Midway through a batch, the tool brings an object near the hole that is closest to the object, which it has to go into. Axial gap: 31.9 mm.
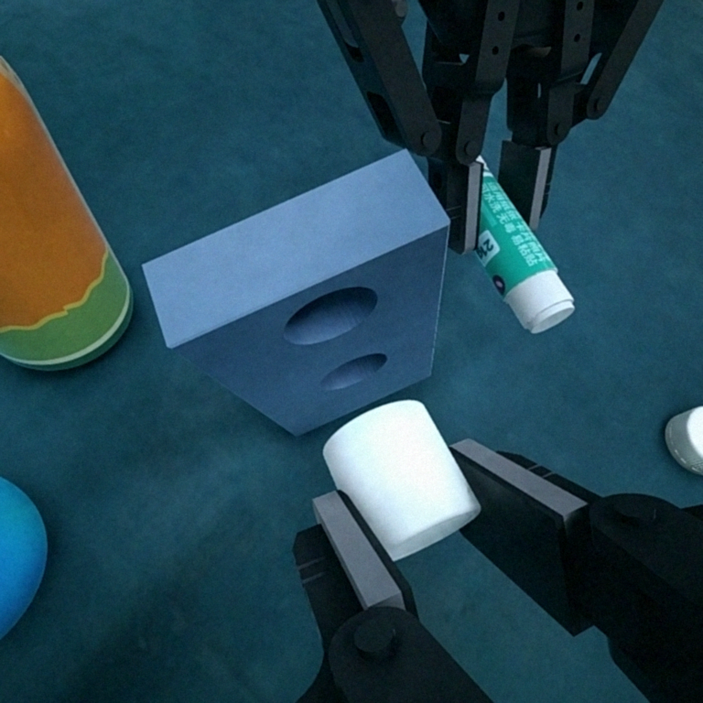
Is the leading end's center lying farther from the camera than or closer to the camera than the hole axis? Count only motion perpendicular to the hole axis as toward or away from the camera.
closer
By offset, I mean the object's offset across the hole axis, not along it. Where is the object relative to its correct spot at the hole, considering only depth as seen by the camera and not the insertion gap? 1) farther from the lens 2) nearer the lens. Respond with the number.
2
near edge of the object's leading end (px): (364, 412)
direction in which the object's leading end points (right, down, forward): [-0.40, -0.77, 0.50]
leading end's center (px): (374, 431)
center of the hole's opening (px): (331, 317)
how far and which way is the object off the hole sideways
2.0 mm left
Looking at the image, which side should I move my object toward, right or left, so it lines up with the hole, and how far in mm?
Right, 2.0 mm
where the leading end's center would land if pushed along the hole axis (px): (321, 315)
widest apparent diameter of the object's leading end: 111 px
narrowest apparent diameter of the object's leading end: 39 px
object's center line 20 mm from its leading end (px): (415, 515)
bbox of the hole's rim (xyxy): [283, 286, 377, 344]
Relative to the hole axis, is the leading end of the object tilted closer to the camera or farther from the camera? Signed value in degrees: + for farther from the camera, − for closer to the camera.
10
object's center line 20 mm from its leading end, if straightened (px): (413, 518)
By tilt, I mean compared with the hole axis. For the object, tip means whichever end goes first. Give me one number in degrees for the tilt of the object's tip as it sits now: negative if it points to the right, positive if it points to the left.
+2°
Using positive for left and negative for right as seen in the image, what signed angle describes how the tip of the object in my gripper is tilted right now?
2°
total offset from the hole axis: 4.3 mm
